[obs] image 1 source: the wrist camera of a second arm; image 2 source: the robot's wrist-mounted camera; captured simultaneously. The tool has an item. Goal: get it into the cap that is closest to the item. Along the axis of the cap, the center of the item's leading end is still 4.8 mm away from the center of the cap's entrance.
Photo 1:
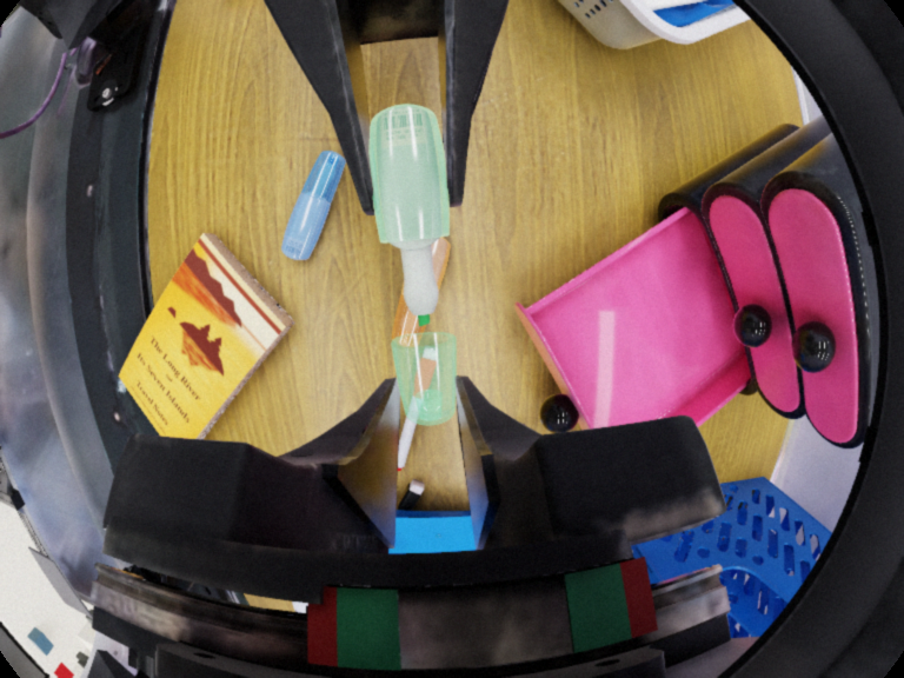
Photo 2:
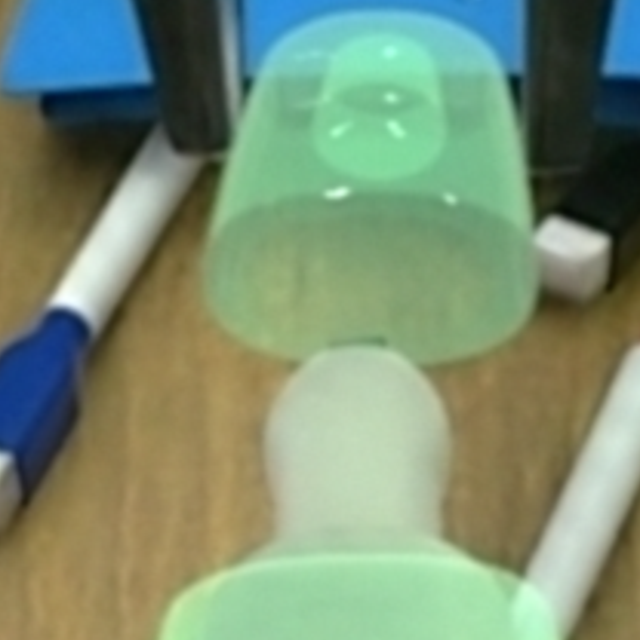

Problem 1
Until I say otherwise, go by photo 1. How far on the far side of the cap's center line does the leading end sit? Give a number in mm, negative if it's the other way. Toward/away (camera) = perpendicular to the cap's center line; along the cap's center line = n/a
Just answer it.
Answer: 2
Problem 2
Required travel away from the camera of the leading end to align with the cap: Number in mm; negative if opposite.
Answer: -2
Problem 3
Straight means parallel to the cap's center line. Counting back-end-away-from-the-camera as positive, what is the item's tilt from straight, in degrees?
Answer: 4.0 degrees
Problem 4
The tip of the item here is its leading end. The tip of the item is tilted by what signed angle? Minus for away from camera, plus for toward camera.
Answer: +4.0°
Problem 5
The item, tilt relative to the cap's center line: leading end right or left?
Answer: right
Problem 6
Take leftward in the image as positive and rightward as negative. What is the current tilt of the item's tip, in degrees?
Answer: -1.7°
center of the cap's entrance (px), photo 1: x=423, y=340
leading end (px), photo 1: x=424, y=326
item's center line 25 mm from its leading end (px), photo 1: x=417, y=261
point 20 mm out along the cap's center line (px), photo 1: x=419, y=289
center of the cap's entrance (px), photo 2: x=369, y=282
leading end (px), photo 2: x=358, y=339
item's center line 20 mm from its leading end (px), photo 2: x=358, y=508
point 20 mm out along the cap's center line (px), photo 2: x=360, y=427
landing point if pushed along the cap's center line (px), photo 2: x=360, y=306
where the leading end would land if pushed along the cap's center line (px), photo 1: x=425, y=337
